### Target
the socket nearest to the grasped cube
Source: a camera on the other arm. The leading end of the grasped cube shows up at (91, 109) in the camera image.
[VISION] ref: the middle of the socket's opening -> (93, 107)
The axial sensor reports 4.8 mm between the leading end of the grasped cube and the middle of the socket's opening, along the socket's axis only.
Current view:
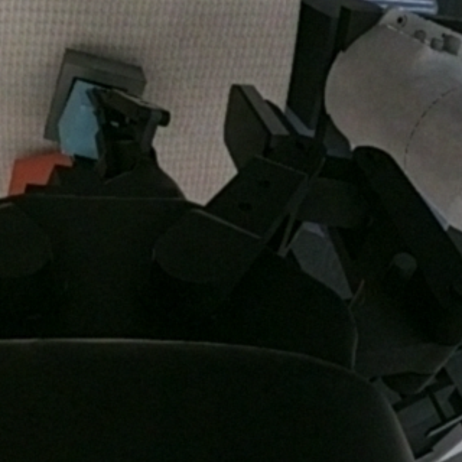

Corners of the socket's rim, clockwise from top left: (73, 76), (128, 89), (112, 137), (59, 124)
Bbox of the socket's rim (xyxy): [59, 76, 128, 137]
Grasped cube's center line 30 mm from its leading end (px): (95, 125)
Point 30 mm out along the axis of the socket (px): (93, 122)
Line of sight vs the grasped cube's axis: 29.3°
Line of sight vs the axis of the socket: 25.9°
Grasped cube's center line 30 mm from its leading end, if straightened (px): (92, 124)
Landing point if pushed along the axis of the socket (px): (91, 107)
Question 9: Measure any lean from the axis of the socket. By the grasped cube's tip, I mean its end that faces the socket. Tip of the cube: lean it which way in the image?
Right
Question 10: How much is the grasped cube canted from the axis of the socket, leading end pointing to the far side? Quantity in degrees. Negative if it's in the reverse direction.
-2.7
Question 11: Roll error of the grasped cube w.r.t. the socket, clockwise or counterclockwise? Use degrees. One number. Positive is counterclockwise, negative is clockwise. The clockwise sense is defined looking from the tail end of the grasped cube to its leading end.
-5.9
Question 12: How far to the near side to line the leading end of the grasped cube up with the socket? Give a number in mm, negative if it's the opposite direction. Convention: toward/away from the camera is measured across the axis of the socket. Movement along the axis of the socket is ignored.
-0.2
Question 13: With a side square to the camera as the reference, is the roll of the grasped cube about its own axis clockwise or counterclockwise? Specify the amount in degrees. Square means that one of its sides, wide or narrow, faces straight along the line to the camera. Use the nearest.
Clockwise, 32.9°
